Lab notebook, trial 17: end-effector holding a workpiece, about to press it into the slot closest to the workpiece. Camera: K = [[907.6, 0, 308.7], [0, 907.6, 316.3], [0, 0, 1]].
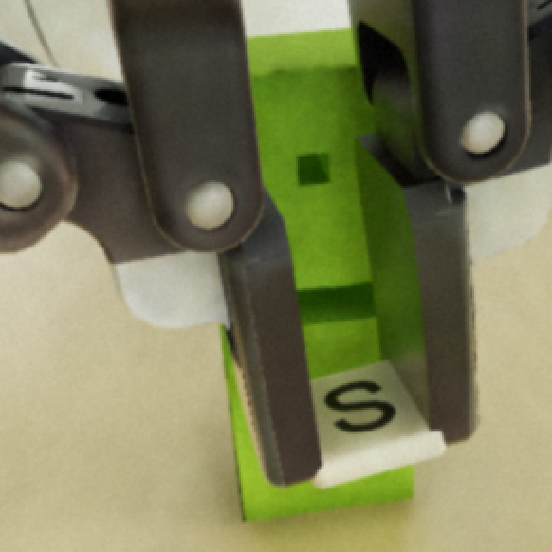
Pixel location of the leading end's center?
(342, 382)

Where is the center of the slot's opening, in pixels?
(320, 305)

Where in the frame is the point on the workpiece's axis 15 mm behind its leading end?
(372, 443)

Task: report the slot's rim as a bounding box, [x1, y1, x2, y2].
[253, 279, 385, 331]

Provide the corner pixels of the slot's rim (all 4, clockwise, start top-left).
(253, 295), (384, 279), (385, 316), (256, 331)

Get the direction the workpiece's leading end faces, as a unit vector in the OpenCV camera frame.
[-0.23, -0.48, 0.84]

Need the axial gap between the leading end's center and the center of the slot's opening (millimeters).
12 mm

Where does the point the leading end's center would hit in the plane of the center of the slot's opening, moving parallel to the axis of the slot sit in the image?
(328, 339)

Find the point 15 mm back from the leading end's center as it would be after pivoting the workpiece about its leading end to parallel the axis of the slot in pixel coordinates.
(363, 444)

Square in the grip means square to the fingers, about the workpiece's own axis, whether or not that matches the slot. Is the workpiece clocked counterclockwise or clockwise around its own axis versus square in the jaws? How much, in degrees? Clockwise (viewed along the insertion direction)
Counterclockwise, 0.9 degrees

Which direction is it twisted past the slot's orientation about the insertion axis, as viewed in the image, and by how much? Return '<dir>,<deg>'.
counterclockwise,6.1

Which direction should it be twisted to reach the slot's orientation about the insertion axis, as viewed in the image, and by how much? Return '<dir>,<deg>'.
clockwise,6.1

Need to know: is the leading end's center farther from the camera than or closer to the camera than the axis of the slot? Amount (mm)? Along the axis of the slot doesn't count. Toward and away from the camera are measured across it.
Farther, 6 mm

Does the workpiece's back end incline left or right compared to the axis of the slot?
Right

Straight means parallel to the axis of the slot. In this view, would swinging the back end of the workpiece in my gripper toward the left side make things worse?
No

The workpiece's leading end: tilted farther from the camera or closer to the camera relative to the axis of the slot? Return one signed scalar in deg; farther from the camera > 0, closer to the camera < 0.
-1.5

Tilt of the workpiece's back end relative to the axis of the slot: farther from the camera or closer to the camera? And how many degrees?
Farther, 1.5 degrees
